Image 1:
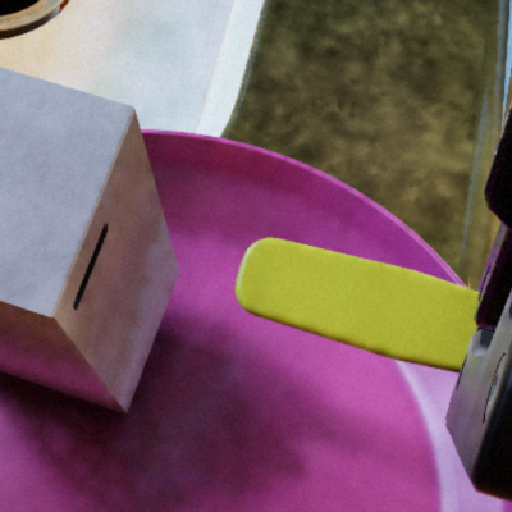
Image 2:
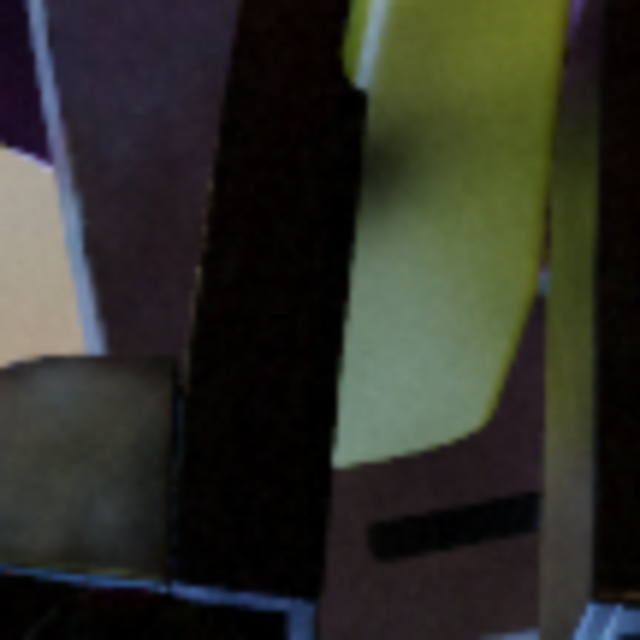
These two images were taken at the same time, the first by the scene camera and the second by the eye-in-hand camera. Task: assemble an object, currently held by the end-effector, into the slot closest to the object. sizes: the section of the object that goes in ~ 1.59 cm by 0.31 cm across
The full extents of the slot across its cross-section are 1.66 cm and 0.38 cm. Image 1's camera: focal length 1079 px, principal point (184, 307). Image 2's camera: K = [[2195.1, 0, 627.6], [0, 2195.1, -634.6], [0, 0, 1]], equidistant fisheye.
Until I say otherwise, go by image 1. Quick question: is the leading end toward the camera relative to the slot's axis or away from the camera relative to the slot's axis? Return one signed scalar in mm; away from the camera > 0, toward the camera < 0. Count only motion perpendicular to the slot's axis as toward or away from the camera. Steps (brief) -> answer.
Image 1: leading end at (239, 269), slot at (90, 266)
Image 2: leading end at (393, 441), slot at (462, 526)
Let g be the gap along the axis, d the offset away from image 1's camera, and s the offset downward in image 1
s ≈ -7.6 mm
In image 1 it looks 25.0 mm out along the axis: 0.97 g + 0.25 d + 0.01 s = 25.0
In image 2 it looks -7.0 mm across the axis (right is positive): -0.73 d + 0.68 s = -7.0
Solving: g = 25.2 mm, d = 2.5 mm
Answer: 2.5
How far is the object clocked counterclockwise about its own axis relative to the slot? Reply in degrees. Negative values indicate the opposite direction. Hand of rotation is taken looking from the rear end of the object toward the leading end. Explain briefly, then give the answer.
Across its leading end, its midline runs from (229, 299) to (248, 239)
Matched to the slot, that would run from (229, 298) to (249, 239)
So it's rolled about 2° counterclockwise
Answer: 2
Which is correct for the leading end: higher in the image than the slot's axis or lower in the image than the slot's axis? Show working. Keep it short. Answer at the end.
Leading end at (239, 269), slot at (90, 266)
Gap along the axis ≈ 25.2 mm
Pushed straight in, it lands at (107, 227)
Its miss has a component of 42.4 px up in the image
Scale that way ≈ 5.59 px/mm
Offset = 42.4 / 5.59 = 7.6 mm
Answer: Higher
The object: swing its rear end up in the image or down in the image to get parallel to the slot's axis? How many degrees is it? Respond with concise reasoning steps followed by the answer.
Leading end at (239, 269)
30 mm back along its center line: (406, 316)
If it were straight, that would be at (404, 321)
The difference has a component of 5.2 px up in the image
At about 5.82 px/mm, that's 5.2 / 5.82 = 0.9 mm
Its rear end leans asin(0.9 / 30) = 2° that way, so its leading end points down in the image
Answer: Down, 2°
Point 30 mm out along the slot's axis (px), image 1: (250, 318)
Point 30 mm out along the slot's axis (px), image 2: (505, 405)
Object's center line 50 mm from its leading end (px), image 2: (444, 154)
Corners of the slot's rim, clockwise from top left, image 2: (362, 524), (550, 487), (562, 526), (373, 564)
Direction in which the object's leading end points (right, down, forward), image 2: [-0.15, 0.73, 0.67]
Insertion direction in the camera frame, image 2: [-0.17, 0.74, 0.65]
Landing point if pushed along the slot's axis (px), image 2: (370, 538)
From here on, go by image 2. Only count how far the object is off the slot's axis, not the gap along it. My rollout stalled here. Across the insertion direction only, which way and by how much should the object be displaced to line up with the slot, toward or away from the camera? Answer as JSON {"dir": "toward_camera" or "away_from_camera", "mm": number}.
{"dir": "away_from_camera", "mm": 3.5}
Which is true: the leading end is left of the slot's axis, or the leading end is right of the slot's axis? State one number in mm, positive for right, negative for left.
-7.2
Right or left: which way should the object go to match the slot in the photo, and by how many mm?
Right, 7.2 mm
